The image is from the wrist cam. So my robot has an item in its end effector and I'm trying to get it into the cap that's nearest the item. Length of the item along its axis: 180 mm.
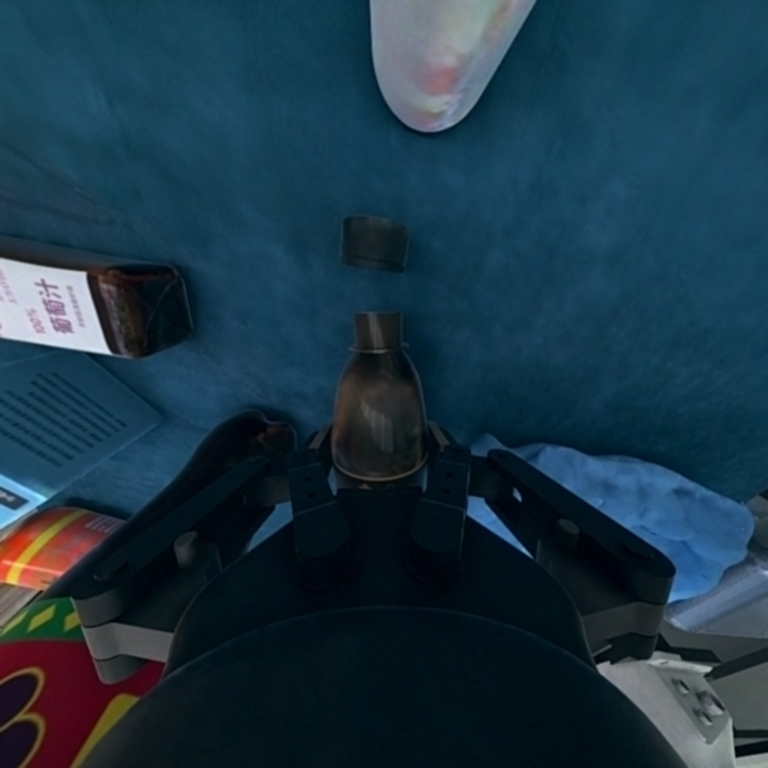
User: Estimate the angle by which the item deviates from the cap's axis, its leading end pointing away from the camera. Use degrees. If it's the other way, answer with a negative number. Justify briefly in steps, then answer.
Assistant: If it were straight, the item would be seen about 99° from end-on
It's seen about 90° from end-on
Its tail end leans 99 - 90 = 9° towards the camera, so its leading end points away from the camera
Final answer: 9
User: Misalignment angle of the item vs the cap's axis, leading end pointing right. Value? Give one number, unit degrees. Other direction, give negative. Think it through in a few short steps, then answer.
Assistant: Leading end at (377, 312)
50 mm back along its center line: (379, 402)
If it were straight, that would be at (367, 396)
The difference has a component of 12.2 px right
At about 1.67 px/mm, that's 12.2 / 1.67 = 7.3 mm
Its tail end leans asin(7.3 / 50) = 8° that way, so its leading end points left
Final answer: -8
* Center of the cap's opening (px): (372, 268)
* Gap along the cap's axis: 19.4 mm
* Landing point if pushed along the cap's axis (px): (382, 270)
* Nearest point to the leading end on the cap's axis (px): (367, 310)
